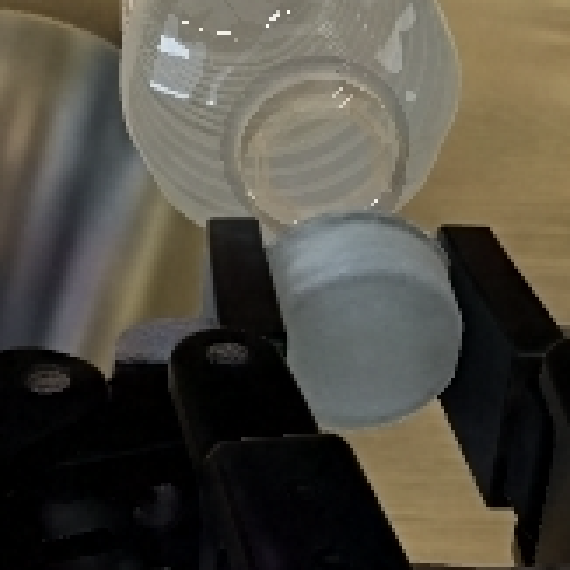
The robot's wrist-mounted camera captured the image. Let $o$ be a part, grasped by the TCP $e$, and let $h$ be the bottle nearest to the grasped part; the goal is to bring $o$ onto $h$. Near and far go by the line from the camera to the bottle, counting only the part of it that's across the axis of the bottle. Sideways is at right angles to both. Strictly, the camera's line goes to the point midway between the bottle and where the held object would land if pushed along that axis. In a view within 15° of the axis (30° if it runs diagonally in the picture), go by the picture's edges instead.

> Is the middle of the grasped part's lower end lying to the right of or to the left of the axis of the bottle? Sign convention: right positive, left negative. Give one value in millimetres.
-3.7

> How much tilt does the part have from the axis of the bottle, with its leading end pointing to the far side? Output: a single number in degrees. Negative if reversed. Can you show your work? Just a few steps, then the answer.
If it were straight, the part would be seen about 28° from end-on
It's seen about 37° from end-on
Its tail end leans 37 - 28 = 9° to the far side, so its leading end points to the near side
Answer: -9

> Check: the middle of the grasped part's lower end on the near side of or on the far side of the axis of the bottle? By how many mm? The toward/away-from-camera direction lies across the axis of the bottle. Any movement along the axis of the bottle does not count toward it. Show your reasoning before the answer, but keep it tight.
Leading end at (347, 299), bottle at (325, 172)
Gap along the axis ≈ 28.4 mm
Pushed straight on, it lands at (317, 217)
Its miss has a component of 38.9 px to the far side
Scale that way ≈ 5.94 px/mm
Offset = 38.9 / 5.94 = 6.5 mm
Answer: Far side, 6.5 mm

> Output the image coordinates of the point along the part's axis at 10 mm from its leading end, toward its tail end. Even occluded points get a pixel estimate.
(358, 345)

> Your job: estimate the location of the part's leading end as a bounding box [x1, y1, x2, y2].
[240, 208, 454, 382]

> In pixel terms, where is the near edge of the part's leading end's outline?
(312, 215)

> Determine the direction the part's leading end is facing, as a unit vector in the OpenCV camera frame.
[-0.04, -0.53, 0.85]

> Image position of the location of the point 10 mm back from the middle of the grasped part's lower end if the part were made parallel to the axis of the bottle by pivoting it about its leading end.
(360, 334)
